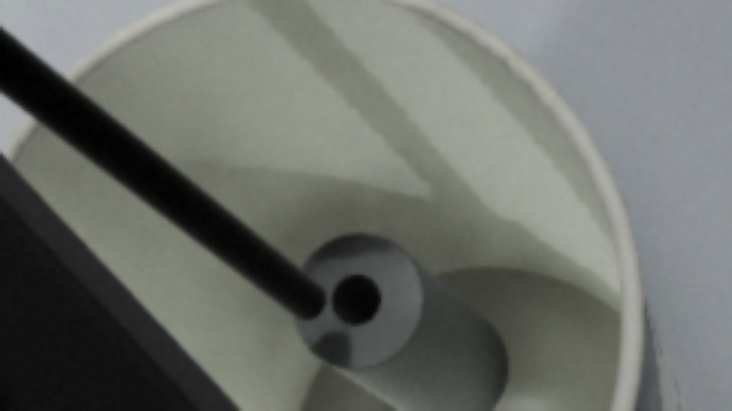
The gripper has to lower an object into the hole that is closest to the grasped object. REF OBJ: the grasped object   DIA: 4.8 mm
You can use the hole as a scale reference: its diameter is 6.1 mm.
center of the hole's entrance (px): (356, 299)
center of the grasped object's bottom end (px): (306, 300)
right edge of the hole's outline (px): (380, 296)
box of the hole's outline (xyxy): [331, 275, 380, 325]
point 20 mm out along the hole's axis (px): (294, 254)
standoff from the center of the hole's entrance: 10.9 mm
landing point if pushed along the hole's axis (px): (340, 323)
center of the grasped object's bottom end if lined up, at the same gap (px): (323, 275)
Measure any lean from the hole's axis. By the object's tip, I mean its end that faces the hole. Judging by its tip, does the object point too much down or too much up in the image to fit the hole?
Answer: down
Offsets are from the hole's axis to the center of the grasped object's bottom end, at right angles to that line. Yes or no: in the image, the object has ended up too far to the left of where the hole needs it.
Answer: Yes
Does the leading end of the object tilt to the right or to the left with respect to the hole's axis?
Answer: right
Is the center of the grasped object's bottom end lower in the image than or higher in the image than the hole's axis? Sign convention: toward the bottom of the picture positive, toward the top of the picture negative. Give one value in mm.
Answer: 2.5
